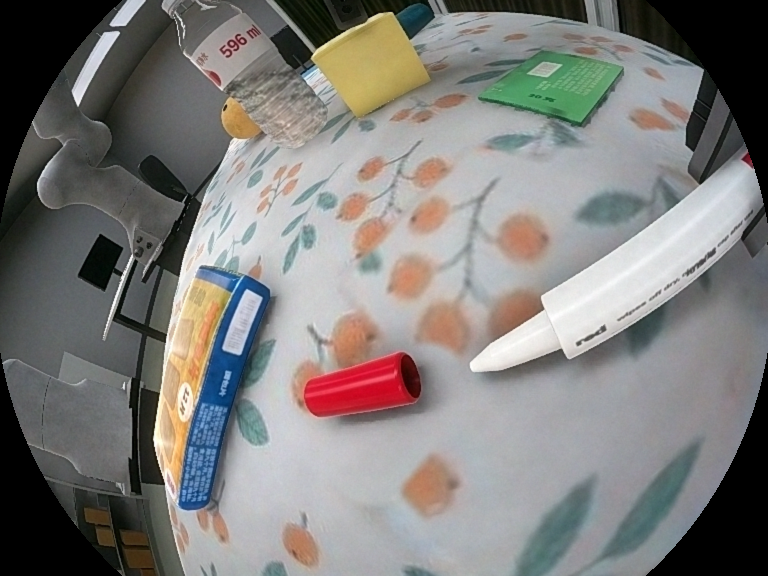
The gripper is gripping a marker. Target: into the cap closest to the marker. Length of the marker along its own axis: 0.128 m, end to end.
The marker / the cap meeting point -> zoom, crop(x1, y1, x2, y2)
crop(310, 270, 530, 490)
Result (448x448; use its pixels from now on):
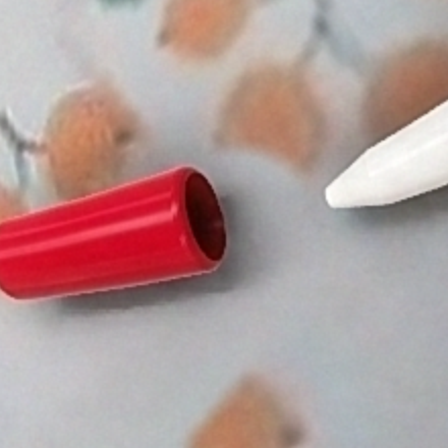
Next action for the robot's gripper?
Swing the marker's rear end 5 deg down in the image and 15 deg away from the camera, pivoting on its leading end. Move the marker 2.6 mm up in the image. Then push it straight in.
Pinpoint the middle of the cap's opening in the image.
(206, 216)
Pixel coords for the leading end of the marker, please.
(329, 198)
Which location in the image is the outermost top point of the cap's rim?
(194, 171)
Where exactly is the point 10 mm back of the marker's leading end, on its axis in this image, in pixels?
(392, 170)
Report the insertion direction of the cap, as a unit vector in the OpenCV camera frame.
[-0.86, 0.36, 0.35]
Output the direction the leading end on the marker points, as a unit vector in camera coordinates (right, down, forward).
[-0.69, 0.49, 0.53]
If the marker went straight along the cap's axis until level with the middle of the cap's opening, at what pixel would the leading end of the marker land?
(214, 231)
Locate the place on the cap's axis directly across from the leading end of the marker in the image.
(322, 181)
